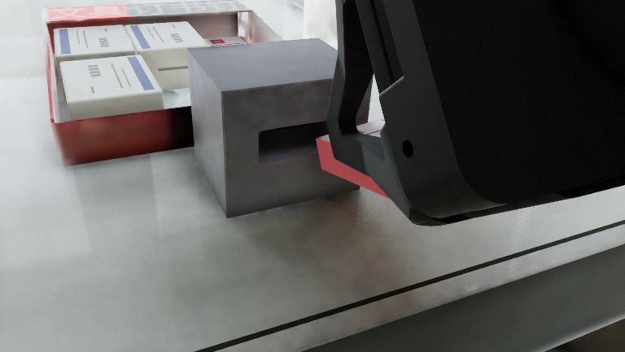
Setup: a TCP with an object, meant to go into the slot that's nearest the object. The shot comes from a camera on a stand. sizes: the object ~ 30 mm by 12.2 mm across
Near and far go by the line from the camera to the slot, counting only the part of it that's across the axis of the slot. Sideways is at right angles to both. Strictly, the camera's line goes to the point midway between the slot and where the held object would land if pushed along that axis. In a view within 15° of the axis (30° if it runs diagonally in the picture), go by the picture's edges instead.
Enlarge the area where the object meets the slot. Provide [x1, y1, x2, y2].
[160, 32, 480, 352]
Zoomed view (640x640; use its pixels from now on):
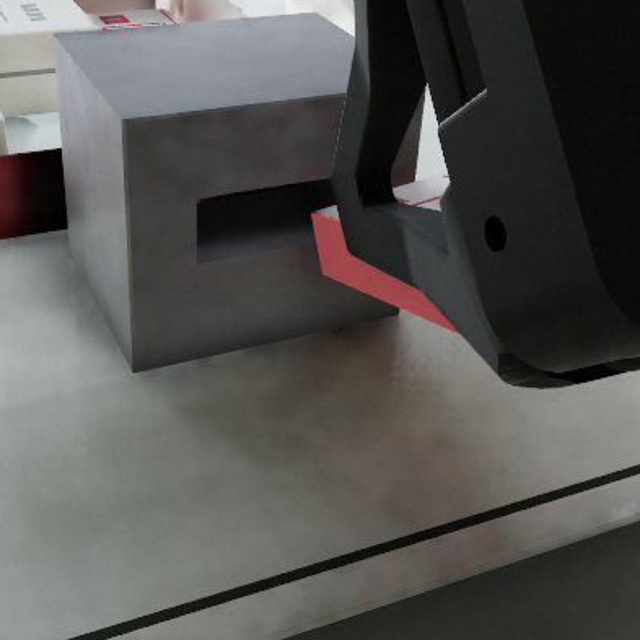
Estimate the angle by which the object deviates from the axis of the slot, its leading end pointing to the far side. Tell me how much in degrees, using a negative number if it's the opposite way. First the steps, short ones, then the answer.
Leading end at (386, 222)
10 mm back along its center line: (412, 230)
If it were straight, that would be at (412, 246)
The difference has a component of 9.6 px to the near side
At about 4.06 px/mm, that's 9.6 / 4.06 = 2.4 mm
Its back end leans asin(2.4 / 10) = 14° that way, so its leading end points to the far side
Answer: 14
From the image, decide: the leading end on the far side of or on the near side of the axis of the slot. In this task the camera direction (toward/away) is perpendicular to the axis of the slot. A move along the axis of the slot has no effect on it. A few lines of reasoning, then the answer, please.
Leading end at (386, 222), slot at (276, 218)
Gap along the axis ≈ 5.2 mm
Pushed straight in, it lands at (373, 210)
Its miss has a component of 63.8 px to the far side
Scale that way ≈ 4.16 px/mm
Offset = 63.8 / 4.16 = 15.3 mm
Answer: far side
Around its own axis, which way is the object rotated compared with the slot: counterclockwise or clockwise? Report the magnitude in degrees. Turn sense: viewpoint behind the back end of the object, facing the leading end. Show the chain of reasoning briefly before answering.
Across its leading end, its midline runs from (380, 191) to (391, 252)
Matched to the slot, that would run from (384, 191) to (388, 252)
So it's rolled about 7° counterclockwise
Answer: counterclockwise, 7°
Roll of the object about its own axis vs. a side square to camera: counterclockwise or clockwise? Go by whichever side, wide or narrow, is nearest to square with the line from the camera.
counterclockwise
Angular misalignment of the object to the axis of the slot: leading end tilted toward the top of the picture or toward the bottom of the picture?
down
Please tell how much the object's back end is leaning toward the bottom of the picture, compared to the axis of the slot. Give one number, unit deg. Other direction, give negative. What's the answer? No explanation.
-12
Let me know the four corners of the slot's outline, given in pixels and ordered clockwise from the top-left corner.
(196, 198), (353, 174), (347, 236), (196, 264)
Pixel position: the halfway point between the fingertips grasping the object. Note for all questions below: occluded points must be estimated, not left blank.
(431, 202)
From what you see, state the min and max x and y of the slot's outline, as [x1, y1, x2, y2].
[196, 174, 353, 264]
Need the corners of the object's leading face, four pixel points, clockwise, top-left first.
(309, 212), (448, 171), (457, 231), (321, 274)
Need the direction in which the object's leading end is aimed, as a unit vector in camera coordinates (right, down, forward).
[-0.41, -0.20, 0.89]
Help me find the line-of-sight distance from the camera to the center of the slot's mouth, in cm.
18.7 cm
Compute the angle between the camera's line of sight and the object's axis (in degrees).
30°
